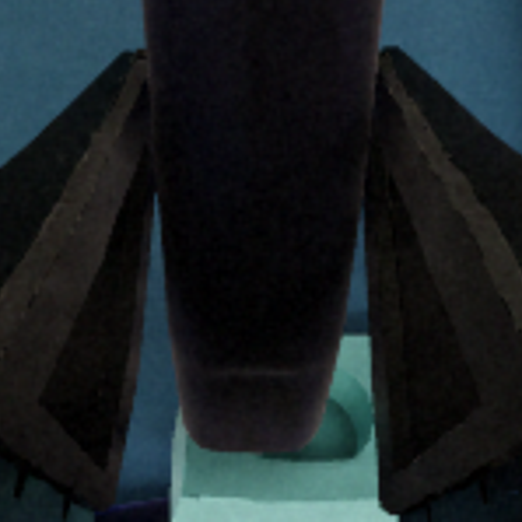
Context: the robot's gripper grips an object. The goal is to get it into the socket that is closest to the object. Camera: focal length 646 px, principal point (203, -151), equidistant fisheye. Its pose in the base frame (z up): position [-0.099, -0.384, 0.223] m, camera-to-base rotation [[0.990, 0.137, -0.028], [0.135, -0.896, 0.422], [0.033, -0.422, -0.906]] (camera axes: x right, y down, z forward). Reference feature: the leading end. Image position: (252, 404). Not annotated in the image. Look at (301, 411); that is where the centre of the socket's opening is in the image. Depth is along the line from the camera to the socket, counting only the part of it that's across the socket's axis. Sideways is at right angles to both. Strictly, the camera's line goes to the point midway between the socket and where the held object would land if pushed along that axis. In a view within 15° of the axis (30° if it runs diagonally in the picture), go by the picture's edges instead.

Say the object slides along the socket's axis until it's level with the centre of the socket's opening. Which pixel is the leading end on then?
(244, 426)

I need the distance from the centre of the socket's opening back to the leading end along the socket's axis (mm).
11 mm

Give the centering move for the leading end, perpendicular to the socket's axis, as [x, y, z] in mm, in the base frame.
[14.5, 3.2, -4.8]

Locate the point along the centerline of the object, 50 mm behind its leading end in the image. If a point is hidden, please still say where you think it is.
(257, 290)

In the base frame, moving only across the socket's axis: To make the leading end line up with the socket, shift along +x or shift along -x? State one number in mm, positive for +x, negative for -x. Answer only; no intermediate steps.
14

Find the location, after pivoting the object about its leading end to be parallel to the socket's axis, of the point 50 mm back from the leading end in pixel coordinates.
(299, 270)

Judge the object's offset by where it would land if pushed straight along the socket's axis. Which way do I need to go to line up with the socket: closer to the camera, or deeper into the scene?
Deeper into the scene.

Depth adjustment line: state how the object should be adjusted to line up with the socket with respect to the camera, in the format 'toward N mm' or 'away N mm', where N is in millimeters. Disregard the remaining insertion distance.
away 10 mm

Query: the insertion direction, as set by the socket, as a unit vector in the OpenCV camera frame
[-0.13, 0.98, 0.16]

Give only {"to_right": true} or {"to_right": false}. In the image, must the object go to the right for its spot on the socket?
{"to_right": true}

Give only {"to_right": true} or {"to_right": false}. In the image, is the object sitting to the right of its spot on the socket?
{"to_right": false}

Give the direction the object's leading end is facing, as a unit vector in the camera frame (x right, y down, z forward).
[0.03, 0.97, 0.25]

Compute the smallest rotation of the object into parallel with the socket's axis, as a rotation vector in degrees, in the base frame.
[-6, 5, -8]

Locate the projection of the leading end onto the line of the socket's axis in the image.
(312, 388)

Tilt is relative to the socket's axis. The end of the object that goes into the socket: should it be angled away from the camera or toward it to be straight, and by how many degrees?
Toward the camera, 9°

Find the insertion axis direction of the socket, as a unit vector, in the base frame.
[0.00, -0.83, -0.56]
